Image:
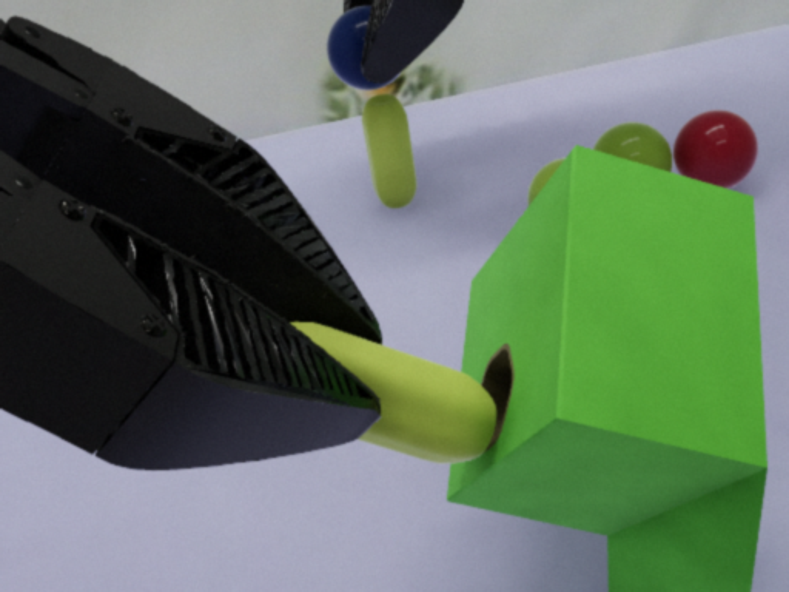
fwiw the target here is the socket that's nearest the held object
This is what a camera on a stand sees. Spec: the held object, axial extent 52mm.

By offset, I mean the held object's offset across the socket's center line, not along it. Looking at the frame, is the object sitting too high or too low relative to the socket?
Too low
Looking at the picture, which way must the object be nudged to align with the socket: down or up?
Up
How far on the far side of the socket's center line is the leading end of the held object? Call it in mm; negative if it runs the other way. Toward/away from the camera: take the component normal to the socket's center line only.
-3.6
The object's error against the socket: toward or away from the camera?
Toward
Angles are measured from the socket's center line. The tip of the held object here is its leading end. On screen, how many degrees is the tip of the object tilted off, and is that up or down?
5°, down
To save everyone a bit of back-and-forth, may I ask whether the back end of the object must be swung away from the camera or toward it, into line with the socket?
Away
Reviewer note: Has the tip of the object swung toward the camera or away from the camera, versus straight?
The tip has swung 5° away from the camera.
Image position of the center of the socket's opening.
(492, 398)
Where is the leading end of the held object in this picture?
(483, 429)
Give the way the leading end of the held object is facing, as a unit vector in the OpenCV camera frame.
[0.91, 0.32, 0.25]
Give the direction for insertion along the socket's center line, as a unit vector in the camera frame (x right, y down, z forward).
[0.96, 0.24, 0.17]
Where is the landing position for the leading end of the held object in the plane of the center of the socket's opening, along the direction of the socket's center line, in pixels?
(490, 430)
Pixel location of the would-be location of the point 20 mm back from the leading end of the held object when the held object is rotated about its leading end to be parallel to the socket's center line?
(397, 409)
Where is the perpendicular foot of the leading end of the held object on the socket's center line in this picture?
(486, 397)
